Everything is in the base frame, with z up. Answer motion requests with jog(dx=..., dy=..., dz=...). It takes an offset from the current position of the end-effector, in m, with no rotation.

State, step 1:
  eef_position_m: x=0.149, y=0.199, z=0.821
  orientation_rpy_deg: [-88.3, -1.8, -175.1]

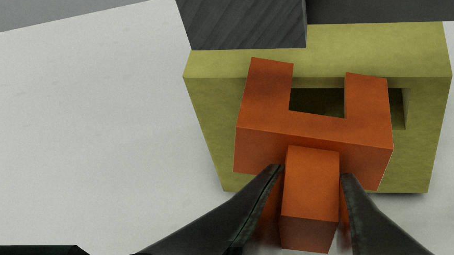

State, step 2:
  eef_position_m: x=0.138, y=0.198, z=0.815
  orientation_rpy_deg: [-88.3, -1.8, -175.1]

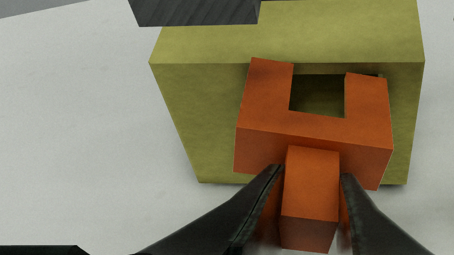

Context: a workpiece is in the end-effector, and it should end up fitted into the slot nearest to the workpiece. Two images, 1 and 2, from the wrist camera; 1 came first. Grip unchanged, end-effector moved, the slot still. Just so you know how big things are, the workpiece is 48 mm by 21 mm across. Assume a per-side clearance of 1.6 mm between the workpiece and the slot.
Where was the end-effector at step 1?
x=0.149, y=0.199, z=0.821
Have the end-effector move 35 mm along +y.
jog(dx=0.000, dy=0.035, dz=0.000)
